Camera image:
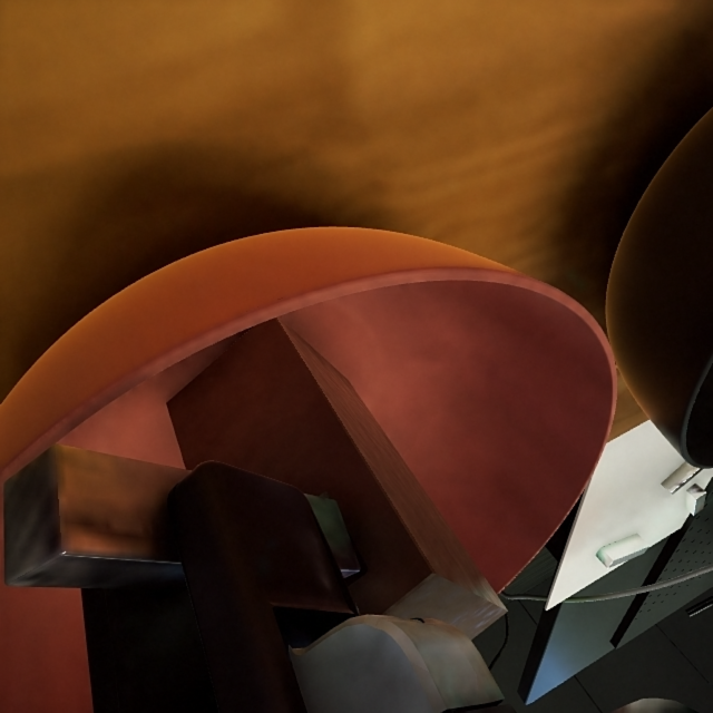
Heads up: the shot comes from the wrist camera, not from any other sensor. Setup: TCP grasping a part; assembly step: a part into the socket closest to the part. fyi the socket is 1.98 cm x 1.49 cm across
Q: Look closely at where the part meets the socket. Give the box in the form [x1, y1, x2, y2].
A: [50, 273, 490, 713]
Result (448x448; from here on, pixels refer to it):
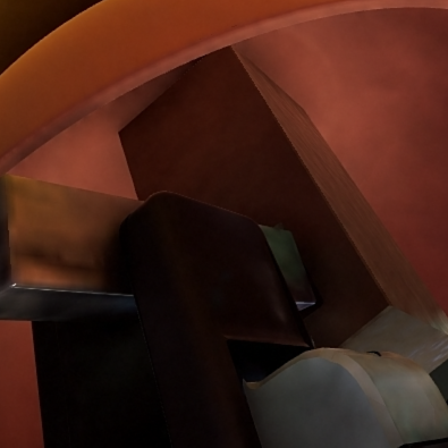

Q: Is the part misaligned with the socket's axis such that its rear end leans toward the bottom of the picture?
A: yes

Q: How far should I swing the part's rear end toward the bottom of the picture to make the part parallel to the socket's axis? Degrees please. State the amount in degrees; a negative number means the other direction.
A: -10

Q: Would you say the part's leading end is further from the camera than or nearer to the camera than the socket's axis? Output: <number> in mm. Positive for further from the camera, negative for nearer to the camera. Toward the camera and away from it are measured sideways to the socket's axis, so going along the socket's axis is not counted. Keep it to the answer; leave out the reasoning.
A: -5

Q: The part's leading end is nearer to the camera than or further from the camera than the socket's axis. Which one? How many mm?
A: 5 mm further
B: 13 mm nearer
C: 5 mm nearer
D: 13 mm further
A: C

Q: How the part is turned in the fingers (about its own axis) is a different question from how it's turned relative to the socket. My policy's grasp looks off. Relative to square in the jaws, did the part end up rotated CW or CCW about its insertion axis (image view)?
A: CW

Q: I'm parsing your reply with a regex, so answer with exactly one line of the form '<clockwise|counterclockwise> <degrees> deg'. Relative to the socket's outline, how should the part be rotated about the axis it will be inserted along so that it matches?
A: counterclockwise 12 deg

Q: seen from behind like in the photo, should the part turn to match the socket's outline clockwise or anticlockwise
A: anticlockwise

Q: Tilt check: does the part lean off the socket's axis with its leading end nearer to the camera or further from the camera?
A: further

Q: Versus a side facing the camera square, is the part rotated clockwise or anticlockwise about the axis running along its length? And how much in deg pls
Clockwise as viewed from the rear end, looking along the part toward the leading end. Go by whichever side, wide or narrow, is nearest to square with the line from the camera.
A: 30° anticlockwise
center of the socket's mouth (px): (272, 283)
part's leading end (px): (284, 276)
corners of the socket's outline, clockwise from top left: (226, 266), (281, 220), (324, 302), (262, 353)
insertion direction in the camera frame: [0.49, 0.49, 0.72]
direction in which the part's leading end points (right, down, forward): [0.50, 0.33, 0.80]
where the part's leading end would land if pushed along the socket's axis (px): (294, 280)
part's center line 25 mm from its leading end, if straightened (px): (198, 237)
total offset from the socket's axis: 5 mm
